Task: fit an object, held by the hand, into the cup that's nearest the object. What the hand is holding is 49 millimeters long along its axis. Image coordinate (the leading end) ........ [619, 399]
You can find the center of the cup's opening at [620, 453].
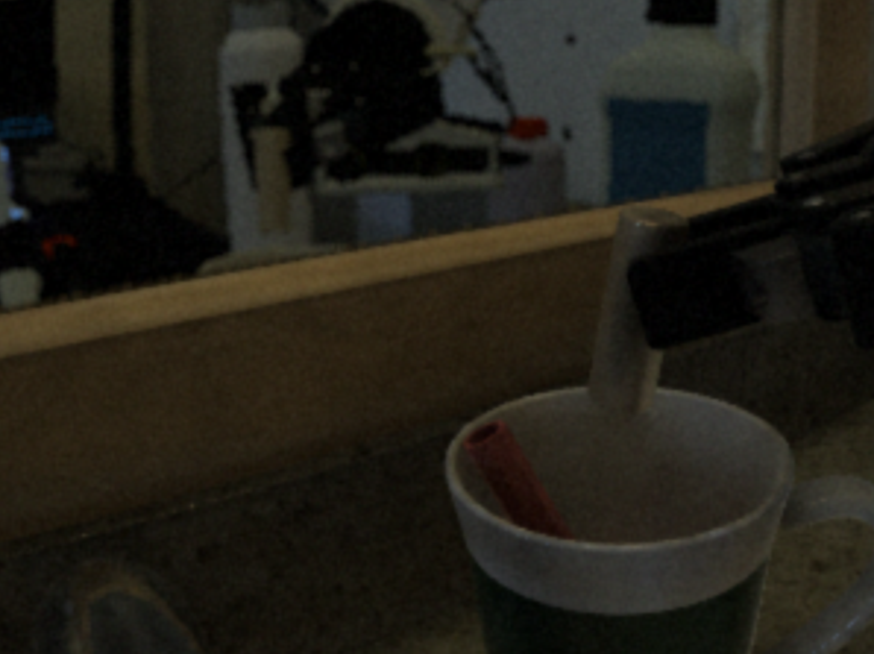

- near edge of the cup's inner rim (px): [620, 544]
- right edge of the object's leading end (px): [652, 404]
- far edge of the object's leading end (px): [620, 384]
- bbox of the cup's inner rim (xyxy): [457, 387, 782, 544]
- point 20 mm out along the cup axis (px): [620, 384]
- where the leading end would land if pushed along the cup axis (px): [619, 460]
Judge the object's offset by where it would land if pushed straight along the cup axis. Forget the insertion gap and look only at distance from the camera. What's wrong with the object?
Too close to the camera.
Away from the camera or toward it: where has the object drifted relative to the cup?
Toward it
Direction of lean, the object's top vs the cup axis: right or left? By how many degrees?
9° right
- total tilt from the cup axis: 10°
